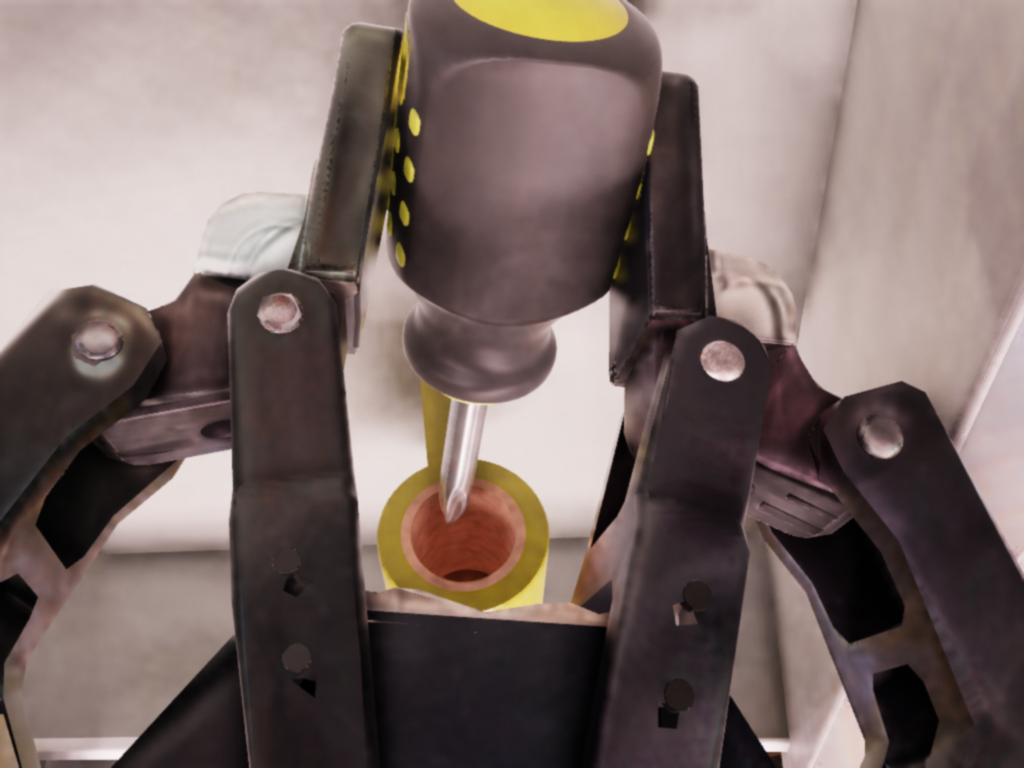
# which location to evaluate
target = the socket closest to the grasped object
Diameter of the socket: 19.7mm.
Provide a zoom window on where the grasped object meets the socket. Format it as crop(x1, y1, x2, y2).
crop(230, 298, 700, 768)
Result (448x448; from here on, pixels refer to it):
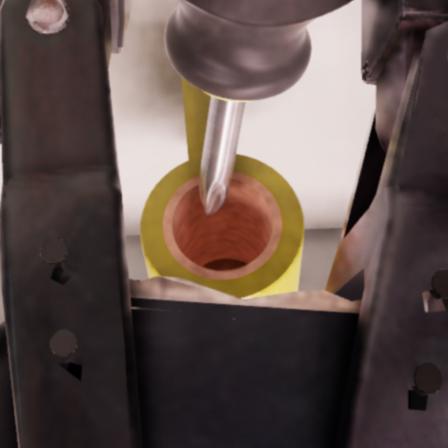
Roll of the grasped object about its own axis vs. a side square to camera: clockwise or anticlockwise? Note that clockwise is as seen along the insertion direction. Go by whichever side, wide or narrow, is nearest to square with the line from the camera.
anticlockwise
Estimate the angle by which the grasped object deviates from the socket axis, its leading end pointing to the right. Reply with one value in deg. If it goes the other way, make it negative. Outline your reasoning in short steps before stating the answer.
Leading end at (209, 212)
50 mm back along its center line: (243, 15)
If it were straight, that would be at (198, 65)
The difference has a component of 48.9 px to the right
At about 6.39 px/mm, that's 48.9 / 6.39 = 7.7 mm
Its rear end leans asin(7.7 / 50) = 9° that way, so its leading end points to the left
Final answer: -9
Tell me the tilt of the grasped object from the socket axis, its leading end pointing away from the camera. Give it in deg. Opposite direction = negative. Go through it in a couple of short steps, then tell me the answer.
Leading end at (209, 212)
50 mm back along its center line: (243, 15)
If it were straight, that would be at (198, 65)
The difference has a component of 53.7 px further from the camera
At about 5.13 px/mm, that's 53.7 / 5.13 = 10.5 mm
Its rear end leans asin(10.5 / 50) = 12° that way, so its leading end points nearer to the camera
Final answer: -12
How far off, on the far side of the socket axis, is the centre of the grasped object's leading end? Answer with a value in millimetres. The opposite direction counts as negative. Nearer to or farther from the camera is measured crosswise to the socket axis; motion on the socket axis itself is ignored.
2.3
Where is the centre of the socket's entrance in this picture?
(222, 223)
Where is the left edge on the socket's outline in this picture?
(171, 226)
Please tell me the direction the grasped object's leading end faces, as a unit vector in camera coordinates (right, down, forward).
[-0.15, 0.72, 0.67]
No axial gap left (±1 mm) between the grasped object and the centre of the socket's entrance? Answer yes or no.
yes
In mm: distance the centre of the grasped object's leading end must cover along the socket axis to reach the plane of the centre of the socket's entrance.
0.5 mm
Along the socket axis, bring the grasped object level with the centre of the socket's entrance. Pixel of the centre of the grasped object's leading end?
(209, 213)
